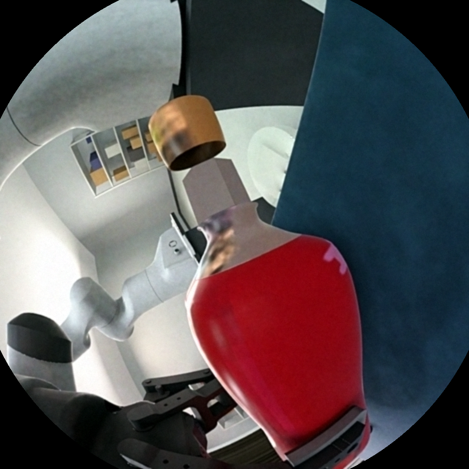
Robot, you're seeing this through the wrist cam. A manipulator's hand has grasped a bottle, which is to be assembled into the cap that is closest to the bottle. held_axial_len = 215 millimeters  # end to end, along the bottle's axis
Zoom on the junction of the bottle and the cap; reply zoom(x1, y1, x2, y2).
zoom(90, 70, 340, 320)
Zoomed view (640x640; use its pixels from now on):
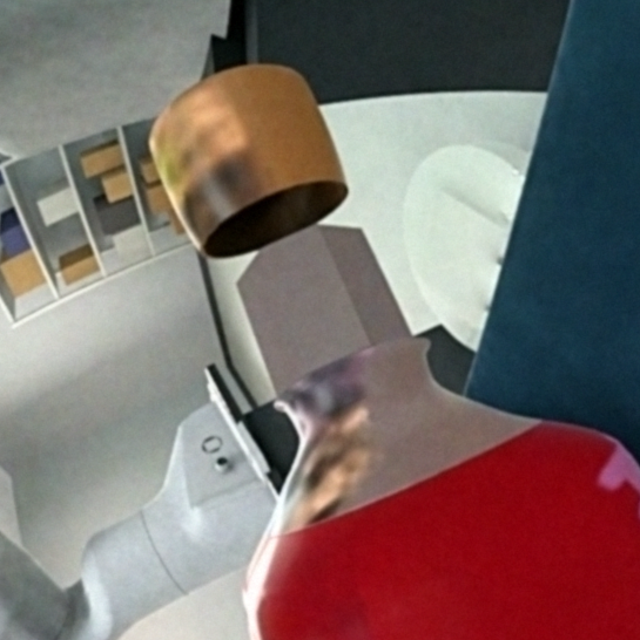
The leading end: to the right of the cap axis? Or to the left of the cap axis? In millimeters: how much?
1.5 mm right
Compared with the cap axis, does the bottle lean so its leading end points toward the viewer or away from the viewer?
away
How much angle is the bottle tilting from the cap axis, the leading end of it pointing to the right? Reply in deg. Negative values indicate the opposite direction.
1
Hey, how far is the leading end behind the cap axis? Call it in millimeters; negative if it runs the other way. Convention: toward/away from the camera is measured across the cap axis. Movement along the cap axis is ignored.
3.5
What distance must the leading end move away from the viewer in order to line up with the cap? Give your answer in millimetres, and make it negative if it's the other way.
-3.5
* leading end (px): (303, 265)
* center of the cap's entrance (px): (274, 222)
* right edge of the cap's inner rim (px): (345, 193)
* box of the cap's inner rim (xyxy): [203, 182, 344, 257]
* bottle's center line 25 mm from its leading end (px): (357, 393)
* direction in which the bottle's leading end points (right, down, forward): [-0.39, -0.92, 0.11]
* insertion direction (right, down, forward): [-0.40, -0.90, -0.16]
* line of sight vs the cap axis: 72 degrees
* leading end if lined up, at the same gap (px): (293, 265)
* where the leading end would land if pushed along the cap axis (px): (285, 224)
